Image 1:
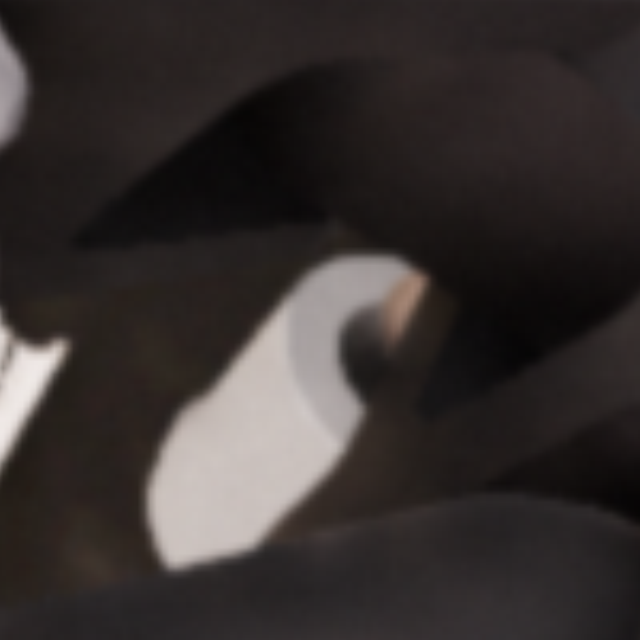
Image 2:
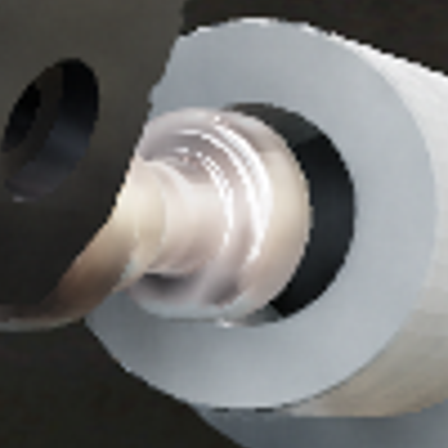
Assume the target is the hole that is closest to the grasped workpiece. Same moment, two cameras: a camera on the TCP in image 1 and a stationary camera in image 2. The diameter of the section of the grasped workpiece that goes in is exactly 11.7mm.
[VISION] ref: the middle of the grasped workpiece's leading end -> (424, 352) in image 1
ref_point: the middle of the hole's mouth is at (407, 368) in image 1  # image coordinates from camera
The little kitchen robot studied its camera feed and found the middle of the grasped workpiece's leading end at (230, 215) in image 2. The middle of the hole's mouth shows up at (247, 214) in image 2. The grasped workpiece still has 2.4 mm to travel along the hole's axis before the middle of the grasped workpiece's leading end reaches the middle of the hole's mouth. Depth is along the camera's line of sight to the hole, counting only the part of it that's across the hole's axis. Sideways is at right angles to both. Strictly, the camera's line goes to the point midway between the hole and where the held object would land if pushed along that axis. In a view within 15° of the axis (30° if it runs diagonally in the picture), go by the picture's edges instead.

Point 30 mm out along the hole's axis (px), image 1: (614, 147)
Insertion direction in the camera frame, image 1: [-0.54, 0.51, 0.67]
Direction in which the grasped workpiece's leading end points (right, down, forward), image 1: [-0.75, 0.46, 0.48]
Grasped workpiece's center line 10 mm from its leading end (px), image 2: (126, 216)
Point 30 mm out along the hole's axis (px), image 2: (69, 180)
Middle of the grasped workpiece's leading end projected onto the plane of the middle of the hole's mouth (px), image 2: (242, 217)
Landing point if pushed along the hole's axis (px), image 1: (410, 367)

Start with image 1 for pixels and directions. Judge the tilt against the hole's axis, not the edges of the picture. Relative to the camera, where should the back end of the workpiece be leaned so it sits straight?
Toward the camera

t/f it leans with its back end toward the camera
false

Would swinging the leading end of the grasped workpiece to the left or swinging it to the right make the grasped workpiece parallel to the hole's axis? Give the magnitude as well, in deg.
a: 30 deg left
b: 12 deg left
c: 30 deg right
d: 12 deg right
d
